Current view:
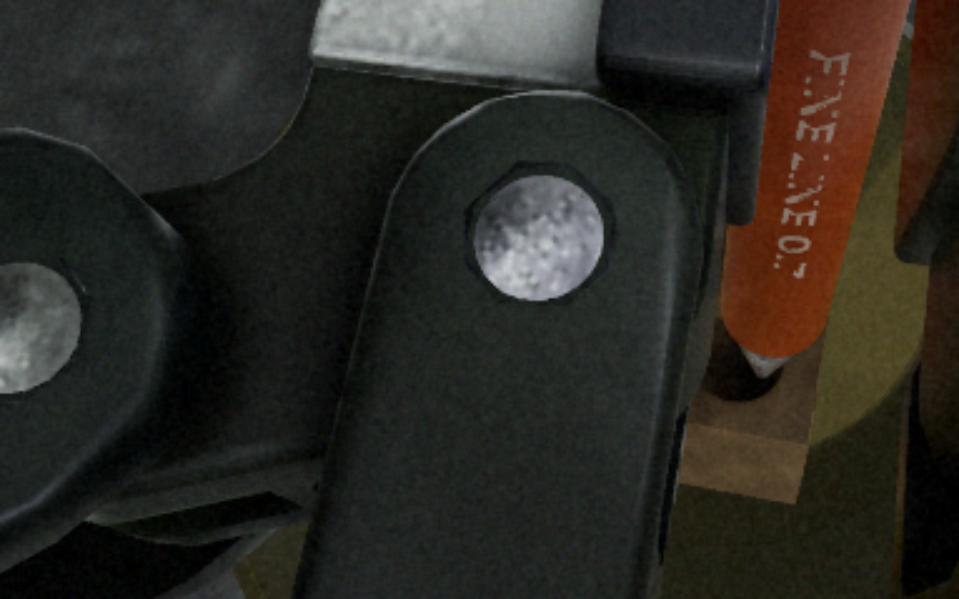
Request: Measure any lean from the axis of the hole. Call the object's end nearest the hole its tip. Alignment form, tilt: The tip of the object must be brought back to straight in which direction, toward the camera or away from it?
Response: The tip must be brought back 5.0° toward the camera.
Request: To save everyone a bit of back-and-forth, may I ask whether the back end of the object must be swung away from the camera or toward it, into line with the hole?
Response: Away
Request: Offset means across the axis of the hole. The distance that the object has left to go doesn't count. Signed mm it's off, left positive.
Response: -3.4 mm
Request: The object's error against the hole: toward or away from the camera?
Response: Toward
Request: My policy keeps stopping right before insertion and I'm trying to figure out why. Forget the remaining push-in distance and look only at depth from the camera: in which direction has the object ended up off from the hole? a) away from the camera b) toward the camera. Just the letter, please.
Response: b
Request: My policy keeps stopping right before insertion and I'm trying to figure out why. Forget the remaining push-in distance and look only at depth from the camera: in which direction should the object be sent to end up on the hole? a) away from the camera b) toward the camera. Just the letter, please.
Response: a
